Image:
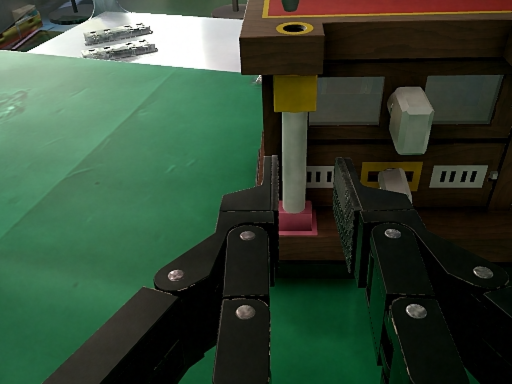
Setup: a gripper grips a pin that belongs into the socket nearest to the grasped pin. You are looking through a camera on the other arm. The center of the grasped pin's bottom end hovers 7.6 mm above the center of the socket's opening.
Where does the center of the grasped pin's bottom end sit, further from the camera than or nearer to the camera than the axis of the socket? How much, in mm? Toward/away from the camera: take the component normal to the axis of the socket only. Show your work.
Lower end at x=290, y=10, socket at x=294, y=28
Gap along the axis ≈ 7.6 mm
Pushed straight in, it lands at x=290, y=33
Its miss has a component of 5.7 px nearer to the camera
Scale that way ≈ 0.98 px/mm
Offset = 5.7 / 0.98 = 5.8 mm
Answer: Nearer, 5.8 mm
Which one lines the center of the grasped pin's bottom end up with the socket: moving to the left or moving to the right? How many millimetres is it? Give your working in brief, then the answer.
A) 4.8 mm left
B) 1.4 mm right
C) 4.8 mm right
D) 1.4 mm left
Lower end at x=290, y=10, socket at x=294, y=28
Gap along the axis ≈ 7.6 mm
Pushed straight in, it lands at x=290, y=33
Its miss has a component of 4.2 px to the left
Scale that way ≈ 2.9 px/mm
Offset = 4.2 / 2.9 = 1.4 mm
Answer: B
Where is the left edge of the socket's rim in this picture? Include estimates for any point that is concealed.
x=284, y=28
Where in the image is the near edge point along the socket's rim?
x=294, y=31
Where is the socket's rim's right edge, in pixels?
x=305, y=27
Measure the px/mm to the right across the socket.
2.9
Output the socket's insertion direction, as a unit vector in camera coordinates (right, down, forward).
[0.04, 0.79, 0.61]
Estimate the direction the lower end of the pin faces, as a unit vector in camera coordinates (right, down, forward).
[0.05, 0.86, 0.51]
